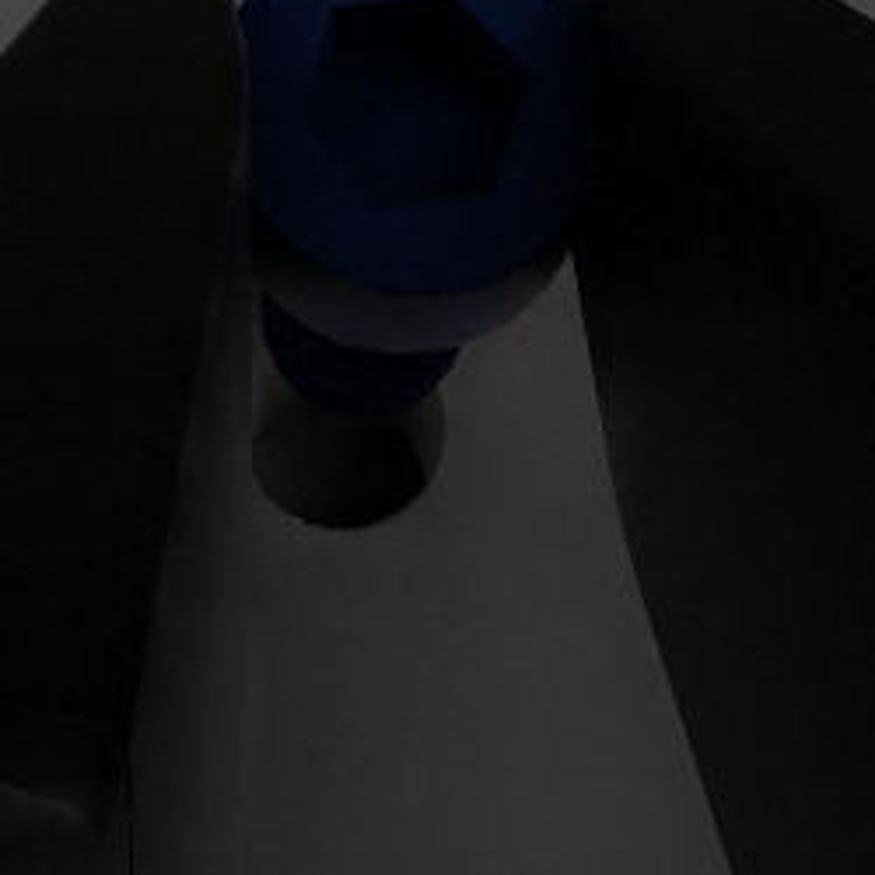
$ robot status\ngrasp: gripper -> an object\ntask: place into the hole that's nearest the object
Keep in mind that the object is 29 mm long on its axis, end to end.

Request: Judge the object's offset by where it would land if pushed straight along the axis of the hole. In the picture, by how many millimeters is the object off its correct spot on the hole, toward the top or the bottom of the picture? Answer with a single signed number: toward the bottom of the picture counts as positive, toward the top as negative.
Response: -1 mm
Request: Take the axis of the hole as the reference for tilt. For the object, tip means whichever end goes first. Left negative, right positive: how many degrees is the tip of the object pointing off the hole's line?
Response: -2°
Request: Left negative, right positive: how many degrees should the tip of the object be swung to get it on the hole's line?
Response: 2°
